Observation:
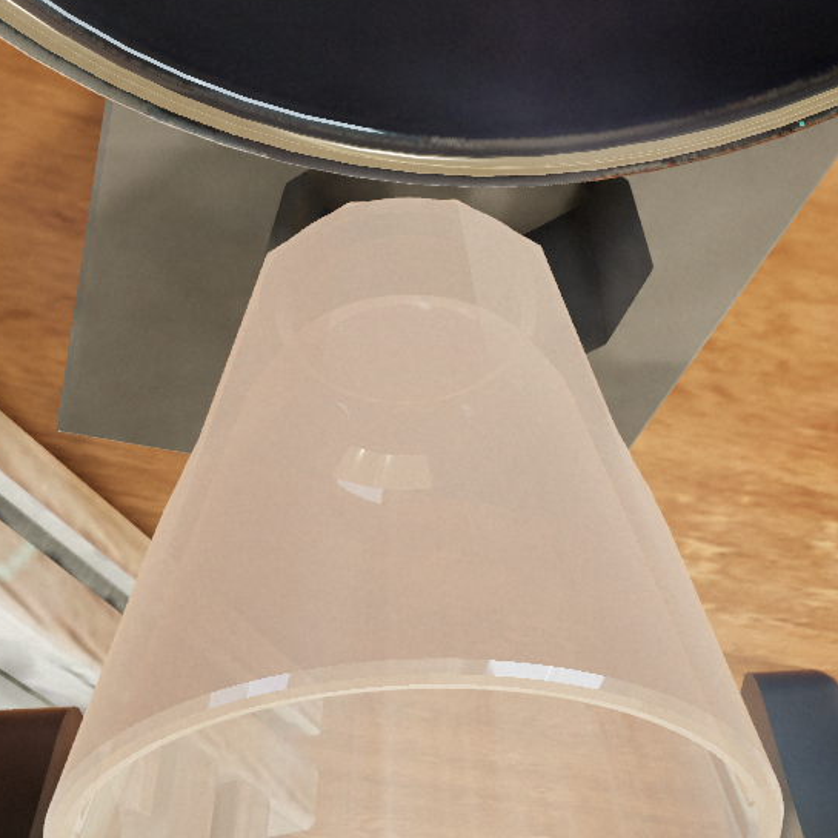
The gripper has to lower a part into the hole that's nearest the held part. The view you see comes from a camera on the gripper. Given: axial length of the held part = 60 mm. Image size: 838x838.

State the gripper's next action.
Tilt the part's rear end 4° away from the camera, pivoting on its leading end. Move the part 5.9 mm right and 4.1 mm away from the camera. Then slide it straight in.

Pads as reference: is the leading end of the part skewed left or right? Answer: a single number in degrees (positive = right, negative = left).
0
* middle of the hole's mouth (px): (457,269)
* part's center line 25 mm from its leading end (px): (410,492)
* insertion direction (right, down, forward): [-0.01, -0.69, 0.72]
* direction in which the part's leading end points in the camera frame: [-0.04, -0.64, 0.77]
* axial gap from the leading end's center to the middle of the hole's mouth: 11.2 mm
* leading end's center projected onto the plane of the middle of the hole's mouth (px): (407,245)
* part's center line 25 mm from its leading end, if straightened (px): (403,503)
